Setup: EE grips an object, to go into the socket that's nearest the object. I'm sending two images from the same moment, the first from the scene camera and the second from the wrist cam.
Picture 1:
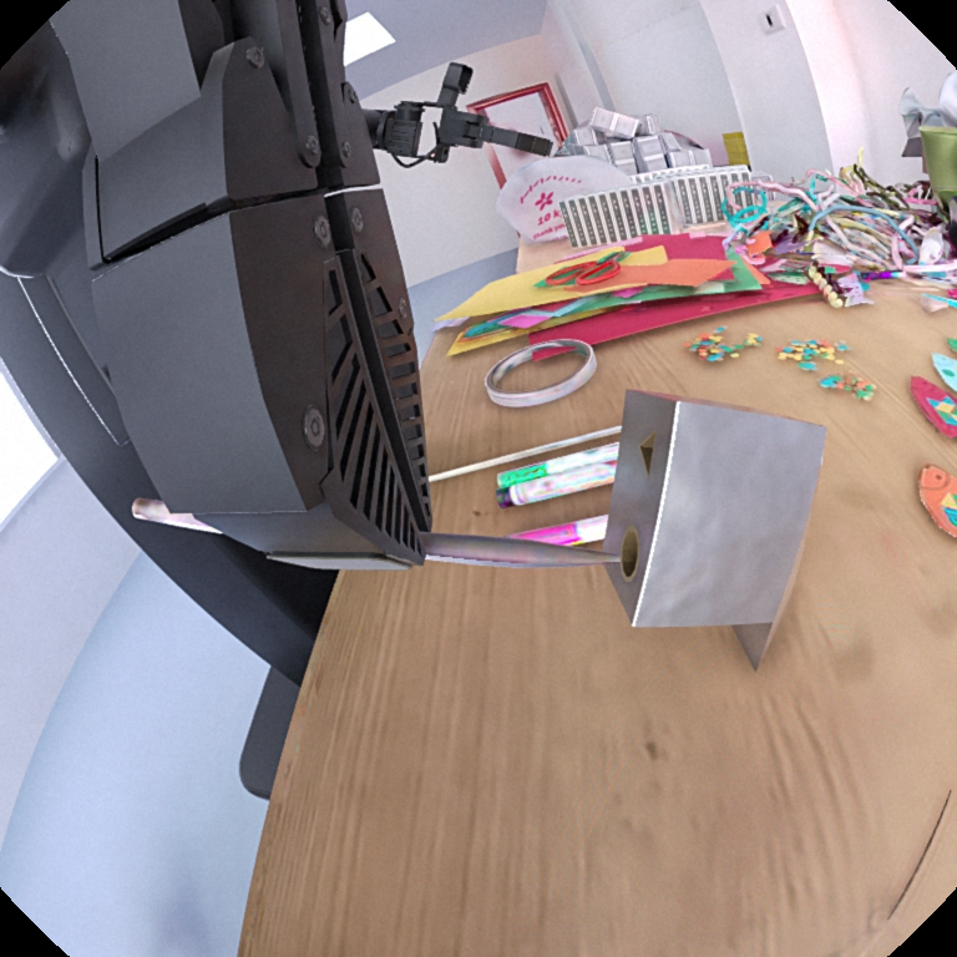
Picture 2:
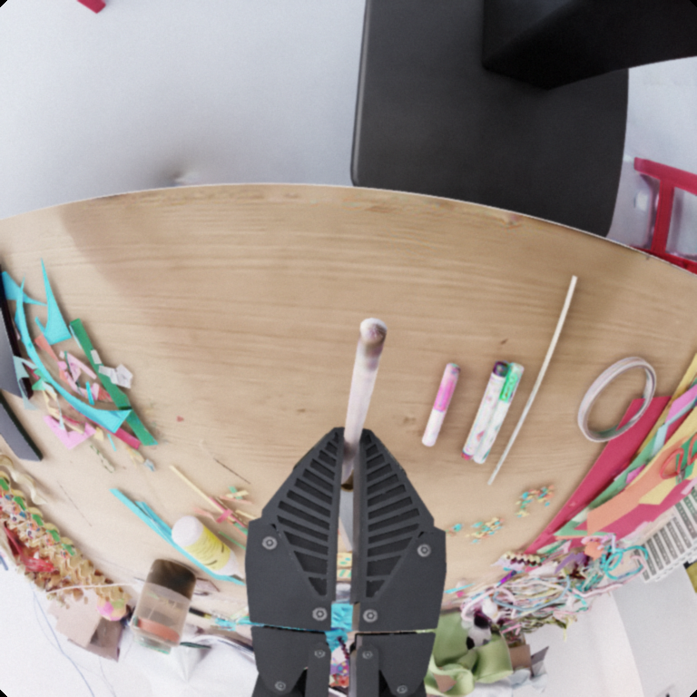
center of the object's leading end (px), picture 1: (619, 558)
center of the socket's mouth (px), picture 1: (629, 553)
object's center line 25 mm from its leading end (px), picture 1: (514, 552)
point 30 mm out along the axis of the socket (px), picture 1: (510, 546)
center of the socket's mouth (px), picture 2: (349, 480)
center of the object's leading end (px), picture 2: (342, 482)
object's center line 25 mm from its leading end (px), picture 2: (344, 470)
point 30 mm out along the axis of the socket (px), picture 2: (353, 465)
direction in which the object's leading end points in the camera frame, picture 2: [-0.07, 0.60, 0.80]
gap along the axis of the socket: 4.1 mm
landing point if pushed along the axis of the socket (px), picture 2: (341, 483)
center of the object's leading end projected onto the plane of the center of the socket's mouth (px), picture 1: (635, 559)
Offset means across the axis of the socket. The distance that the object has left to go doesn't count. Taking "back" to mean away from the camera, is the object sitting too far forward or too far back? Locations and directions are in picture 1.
too far forward
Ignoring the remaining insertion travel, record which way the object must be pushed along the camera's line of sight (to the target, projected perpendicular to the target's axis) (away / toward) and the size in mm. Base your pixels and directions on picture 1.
Away, 4.5 mm
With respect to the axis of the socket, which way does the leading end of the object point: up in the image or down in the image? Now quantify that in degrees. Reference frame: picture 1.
0°
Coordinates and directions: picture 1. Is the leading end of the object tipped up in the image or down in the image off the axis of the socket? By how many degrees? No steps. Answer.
0°
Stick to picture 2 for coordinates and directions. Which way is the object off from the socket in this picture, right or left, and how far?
Left, 4.2 mm
